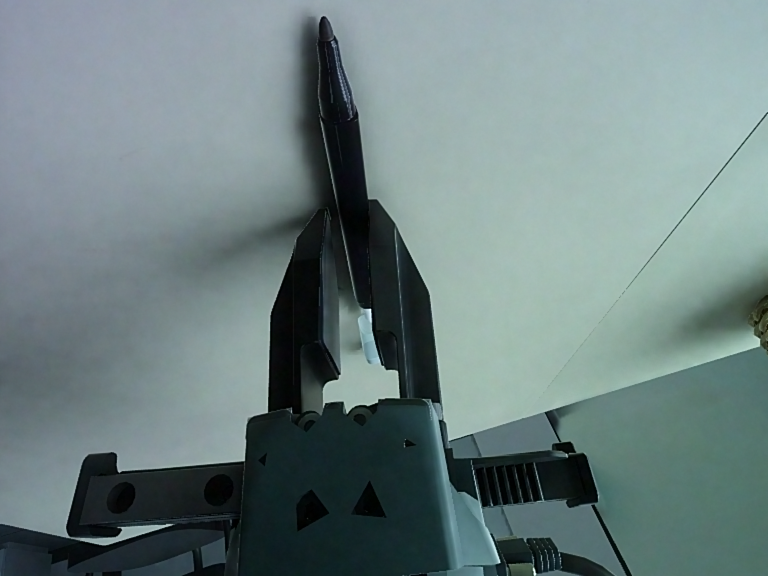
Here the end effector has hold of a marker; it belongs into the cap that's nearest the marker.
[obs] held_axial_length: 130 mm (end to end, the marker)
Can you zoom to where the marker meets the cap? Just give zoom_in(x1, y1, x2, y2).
zoom_in(330, 250, 430, 350)
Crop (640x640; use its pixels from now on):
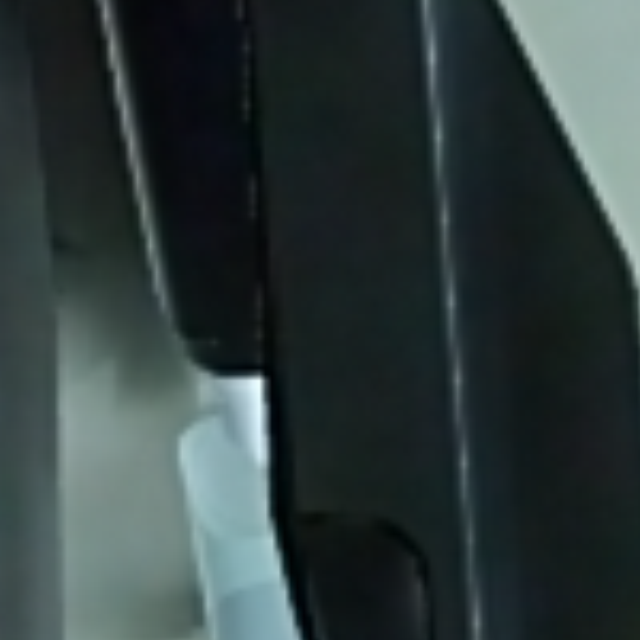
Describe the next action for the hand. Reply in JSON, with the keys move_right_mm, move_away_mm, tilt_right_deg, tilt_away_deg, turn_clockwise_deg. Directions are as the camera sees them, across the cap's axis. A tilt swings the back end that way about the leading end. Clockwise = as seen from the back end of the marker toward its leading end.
{"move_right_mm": -0.2, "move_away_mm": -0.4, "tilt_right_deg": 1, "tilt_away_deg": 0, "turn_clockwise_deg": 0}
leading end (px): (261, 459)
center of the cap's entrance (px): (259, 468)
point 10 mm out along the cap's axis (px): (250, 394)
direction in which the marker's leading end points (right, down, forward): [0.05, 0.56, 0.83]
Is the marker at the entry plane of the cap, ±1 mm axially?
yes
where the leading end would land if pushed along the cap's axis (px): (261, 463)
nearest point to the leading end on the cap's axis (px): (259, 465)
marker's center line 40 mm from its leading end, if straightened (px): (219, 121)
